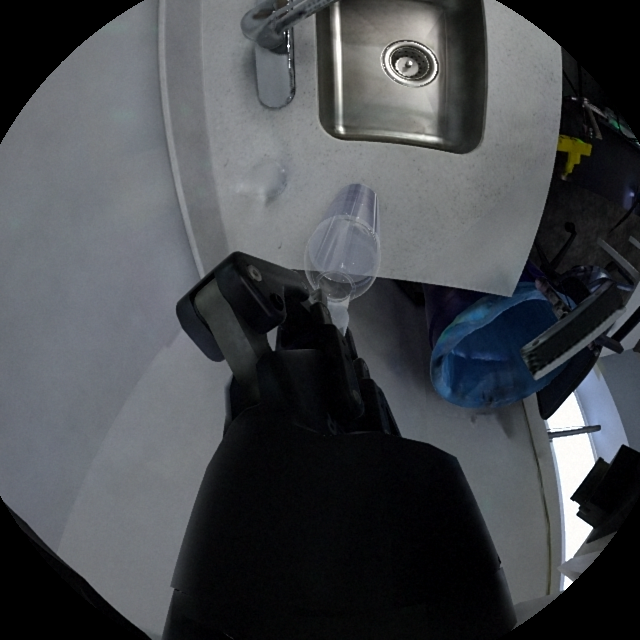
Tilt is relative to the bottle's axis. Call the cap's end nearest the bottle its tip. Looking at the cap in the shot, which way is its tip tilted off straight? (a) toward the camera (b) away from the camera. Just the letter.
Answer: b
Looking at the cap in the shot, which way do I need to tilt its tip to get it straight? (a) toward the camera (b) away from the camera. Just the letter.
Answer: a
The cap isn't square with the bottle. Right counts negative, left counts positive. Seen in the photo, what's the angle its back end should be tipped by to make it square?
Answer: -5°
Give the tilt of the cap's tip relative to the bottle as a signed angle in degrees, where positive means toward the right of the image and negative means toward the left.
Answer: +5°
